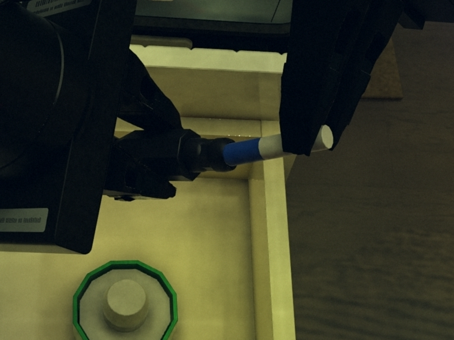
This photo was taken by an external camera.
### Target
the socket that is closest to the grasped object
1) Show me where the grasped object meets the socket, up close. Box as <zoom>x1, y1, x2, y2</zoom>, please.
<zoom>170, 90, 290, 210</zoom>
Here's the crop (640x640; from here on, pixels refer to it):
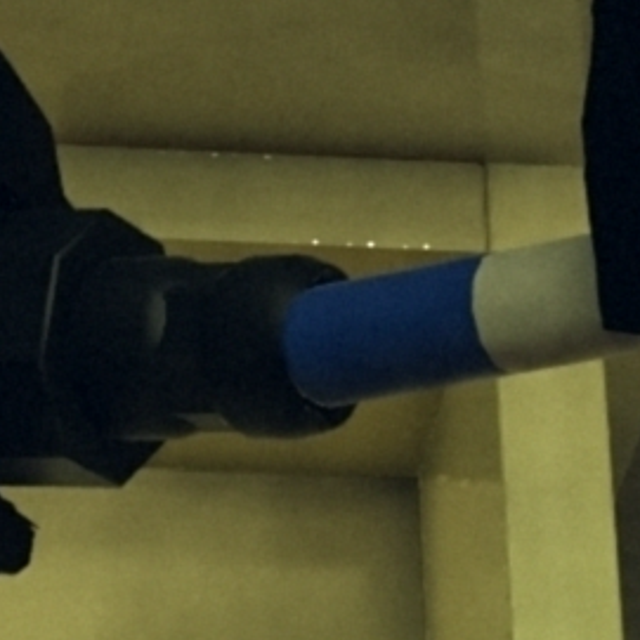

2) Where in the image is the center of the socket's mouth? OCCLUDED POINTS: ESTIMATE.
[330, 347]

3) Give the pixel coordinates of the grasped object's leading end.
[309, 349]

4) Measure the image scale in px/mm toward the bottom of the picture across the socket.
13.3

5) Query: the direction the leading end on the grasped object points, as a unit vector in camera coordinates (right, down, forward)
[-0.82, 0.14, 0.55]

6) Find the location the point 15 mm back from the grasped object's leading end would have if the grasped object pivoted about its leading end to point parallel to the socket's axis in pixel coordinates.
[491, 348]

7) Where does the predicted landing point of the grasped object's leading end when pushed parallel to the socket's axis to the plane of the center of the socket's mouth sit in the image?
[282, 349]

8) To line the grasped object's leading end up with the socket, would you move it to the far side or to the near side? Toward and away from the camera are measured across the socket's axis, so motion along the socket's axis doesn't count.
far side

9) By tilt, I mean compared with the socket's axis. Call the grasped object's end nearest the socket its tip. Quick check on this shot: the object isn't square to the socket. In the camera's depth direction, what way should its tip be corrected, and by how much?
Toward the camera, 4°
